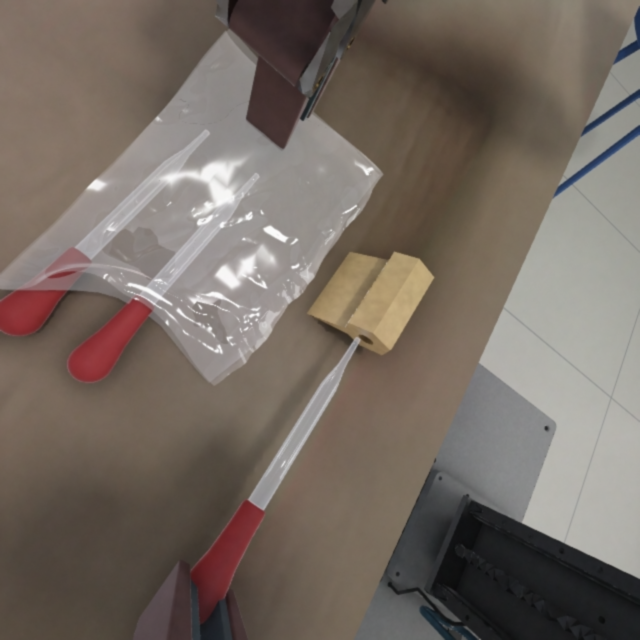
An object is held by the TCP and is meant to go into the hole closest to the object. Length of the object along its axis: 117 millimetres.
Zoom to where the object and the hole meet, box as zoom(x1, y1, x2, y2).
zoom(280, 300, 380, 400)
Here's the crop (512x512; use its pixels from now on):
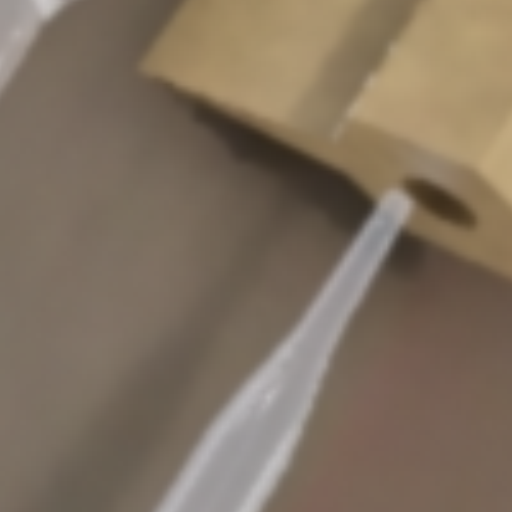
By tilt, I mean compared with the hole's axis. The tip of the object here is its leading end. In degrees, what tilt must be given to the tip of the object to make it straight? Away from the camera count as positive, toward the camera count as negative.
-6.7°
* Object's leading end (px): (399, 199)
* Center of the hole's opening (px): (439, 202)
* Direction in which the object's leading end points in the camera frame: [0.52, -0.75, 0.40]
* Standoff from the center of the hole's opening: 1 mm
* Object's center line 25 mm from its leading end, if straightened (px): (248, 439)
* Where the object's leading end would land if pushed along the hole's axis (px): (405, 190)
